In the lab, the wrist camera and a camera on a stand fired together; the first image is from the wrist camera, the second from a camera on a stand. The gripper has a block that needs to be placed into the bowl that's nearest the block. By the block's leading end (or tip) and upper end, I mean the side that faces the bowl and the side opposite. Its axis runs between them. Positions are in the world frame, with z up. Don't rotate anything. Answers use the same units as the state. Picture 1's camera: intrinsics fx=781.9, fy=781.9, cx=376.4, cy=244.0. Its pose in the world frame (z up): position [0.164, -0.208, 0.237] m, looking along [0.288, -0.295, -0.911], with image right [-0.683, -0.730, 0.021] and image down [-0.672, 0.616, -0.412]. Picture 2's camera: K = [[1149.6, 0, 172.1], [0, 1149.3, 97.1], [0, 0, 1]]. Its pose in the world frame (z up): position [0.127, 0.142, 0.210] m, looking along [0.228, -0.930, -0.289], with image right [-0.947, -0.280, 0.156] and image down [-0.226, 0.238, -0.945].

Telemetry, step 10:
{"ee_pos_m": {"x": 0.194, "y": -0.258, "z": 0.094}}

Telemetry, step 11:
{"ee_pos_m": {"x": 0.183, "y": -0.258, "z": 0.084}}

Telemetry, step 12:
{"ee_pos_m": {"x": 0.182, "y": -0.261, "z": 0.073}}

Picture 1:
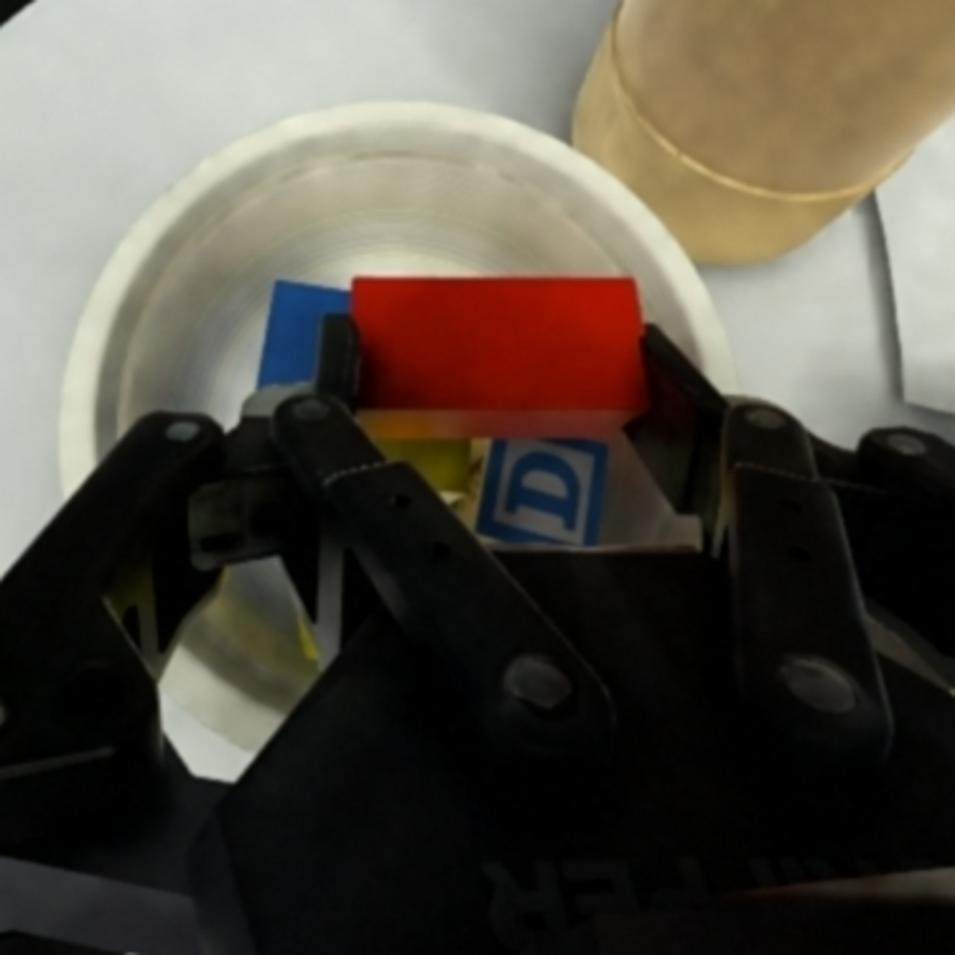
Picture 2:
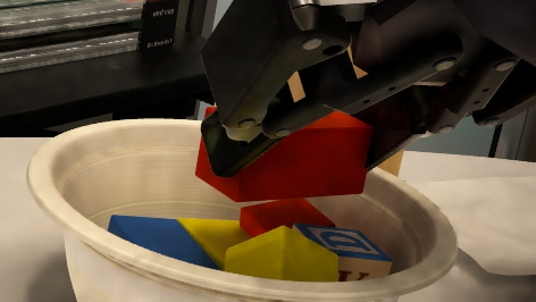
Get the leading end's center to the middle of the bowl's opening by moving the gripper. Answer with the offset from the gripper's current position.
{"x": 0.011, "y": 0.013, "z": -0.001}
